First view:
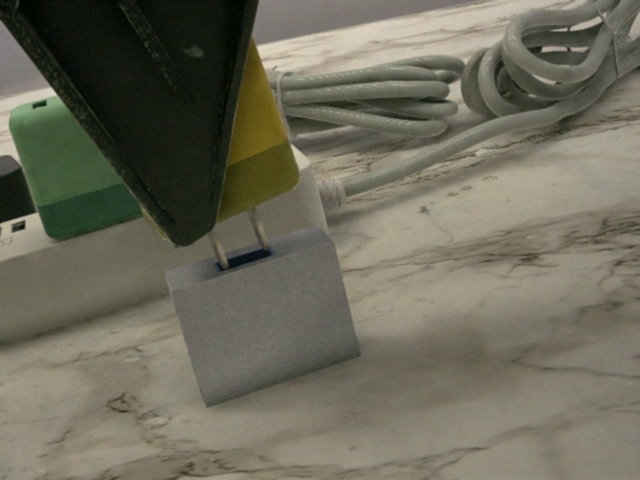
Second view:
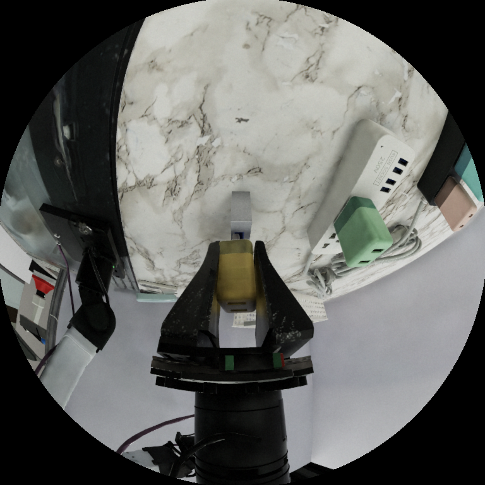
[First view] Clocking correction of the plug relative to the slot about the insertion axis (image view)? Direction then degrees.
CW 6.8 deg
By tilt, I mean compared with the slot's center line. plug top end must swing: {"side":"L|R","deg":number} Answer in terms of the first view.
{"side":"R","deg":5.2}
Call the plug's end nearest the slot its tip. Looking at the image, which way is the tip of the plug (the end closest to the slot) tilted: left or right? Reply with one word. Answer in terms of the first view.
right
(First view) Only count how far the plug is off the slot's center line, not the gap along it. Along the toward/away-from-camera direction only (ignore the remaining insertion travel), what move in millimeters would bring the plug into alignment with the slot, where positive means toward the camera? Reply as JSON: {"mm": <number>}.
{"mm": -2.1}
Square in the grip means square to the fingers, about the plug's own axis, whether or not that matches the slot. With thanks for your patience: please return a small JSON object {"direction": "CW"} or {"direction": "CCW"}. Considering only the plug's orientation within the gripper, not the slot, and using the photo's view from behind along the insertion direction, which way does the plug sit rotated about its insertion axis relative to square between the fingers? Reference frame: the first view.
{"direction": "CCW"}
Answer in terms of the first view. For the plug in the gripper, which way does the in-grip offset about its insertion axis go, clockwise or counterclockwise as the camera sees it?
counterclockwise
